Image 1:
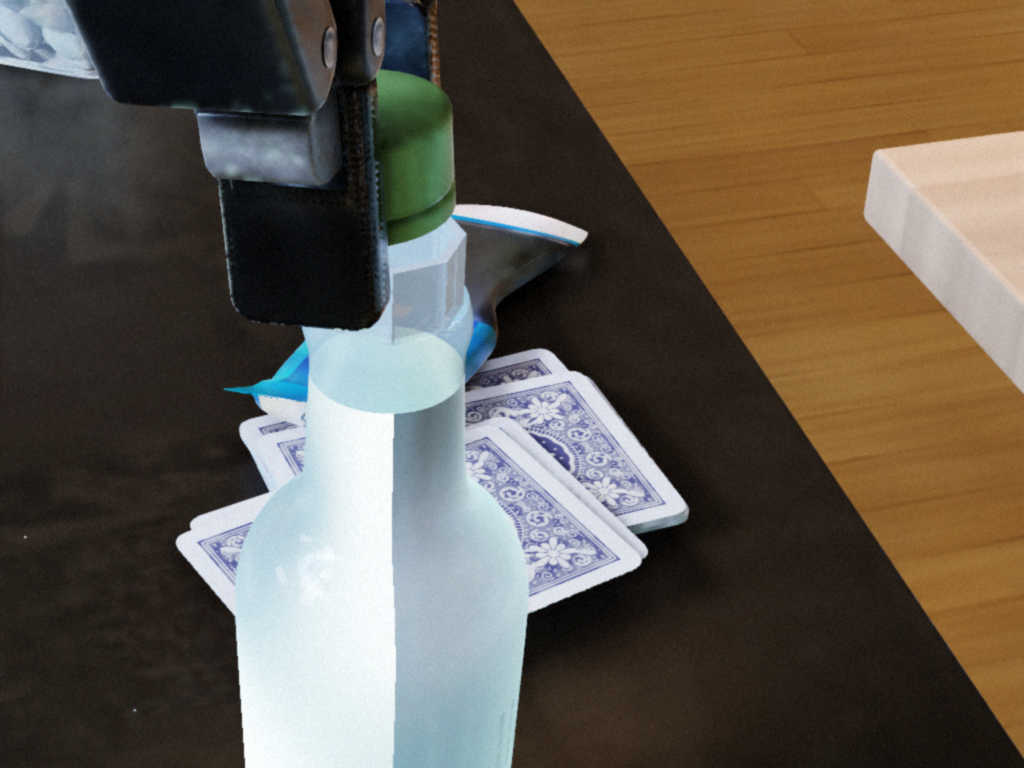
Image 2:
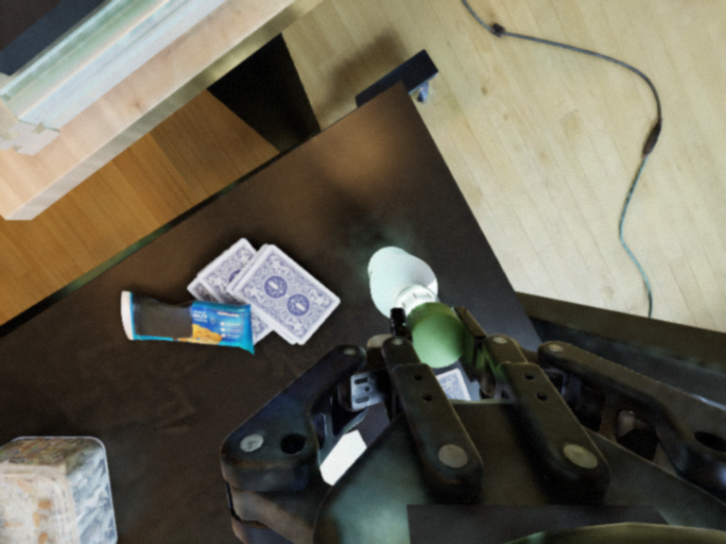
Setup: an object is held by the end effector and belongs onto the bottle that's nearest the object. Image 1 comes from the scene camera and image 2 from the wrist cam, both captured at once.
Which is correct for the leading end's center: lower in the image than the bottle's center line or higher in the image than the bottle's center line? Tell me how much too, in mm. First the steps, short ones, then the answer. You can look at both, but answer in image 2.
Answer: Leading end at (430, 327), bottle at (423, 316)
Gap along the axis ≈ 5.5 mm
Pushed straight on, it lands at (428, 323)
Its miss has a component of 6.7 px down in the image
Scale that way ≈ 1.85 px/mm
Offset = 6.7 / 1.85 = 3.6 mm
Final answer: lower, 3.6 mm
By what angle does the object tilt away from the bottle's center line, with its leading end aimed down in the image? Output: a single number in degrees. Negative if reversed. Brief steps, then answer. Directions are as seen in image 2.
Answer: Leading end at (430, 327)
10 mm back along its center line: (434, 336)
If it were straight, that would be at (435, 334)
The difference has a component of 1.6 px down in the image
At about 2.02 px/mm, that's 1.6 / 2.02 = 0.8 mm
Its rear end leans asin(0.8 / 10) = 5° that way, so its leading end points up in the image
Final answer: -5
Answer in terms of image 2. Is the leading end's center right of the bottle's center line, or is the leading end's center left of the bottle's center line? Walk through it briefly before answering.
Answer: Leading end at (430, 327), bottle at (423, 316)
Gap along the axis ≈ 5.5 mm
Pushed straight on, it lands at (428, 323)
Its miss has a component of 5.2 px right
Scale that way ≈ 1.92 px/mm
Offset = 5.2 / 1.92 = 2.7 mm
Final answer: right
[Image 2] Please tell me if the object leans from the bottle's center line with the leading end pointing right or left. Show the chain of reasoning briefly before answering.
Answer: Leading end at (430, 327)
10 mm back along its center line: (434, 336)
If it were straight, that would be at (435, 334)
The difference has a component of 0.9 px left
At about 2.12 px/mm, that's 0.9 / 2.12 = 0.4 mm
Its rear end leans asin(0.4 / 10) = 2° that way, so its leading end points right
Final answer: right
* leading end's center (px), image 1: (361, 205)
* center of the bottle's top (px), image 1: (390, 233)
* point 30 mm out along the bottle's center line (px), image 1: (394, 48)
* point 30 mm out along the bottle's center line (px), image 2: (438, 338)
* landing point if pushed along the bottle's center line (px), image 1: (361, 238)
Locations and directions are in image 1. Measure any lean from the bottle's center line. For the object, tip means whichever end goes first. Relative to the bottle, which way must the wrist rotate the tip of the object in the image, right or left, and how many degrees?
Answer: Left, 4 degrees
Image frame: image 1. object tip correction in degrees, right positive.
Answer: -4
